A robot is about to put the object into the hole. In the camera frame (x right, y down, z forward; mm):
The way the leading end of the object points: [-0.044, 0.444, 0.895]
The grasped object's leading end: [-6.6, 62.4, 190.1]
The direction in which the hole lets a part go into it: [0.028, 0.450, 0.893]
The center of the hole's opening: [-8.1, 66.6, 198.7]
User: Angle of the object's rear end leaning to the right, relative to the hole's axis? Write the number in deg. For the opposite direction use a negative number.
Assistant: 4

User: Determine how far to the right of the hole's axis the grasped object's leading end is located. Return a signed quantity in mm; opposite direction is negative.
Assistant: 2

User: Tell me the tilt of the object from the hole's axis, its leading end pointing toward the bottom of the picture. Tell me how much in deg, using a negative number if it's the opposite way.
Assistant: 0
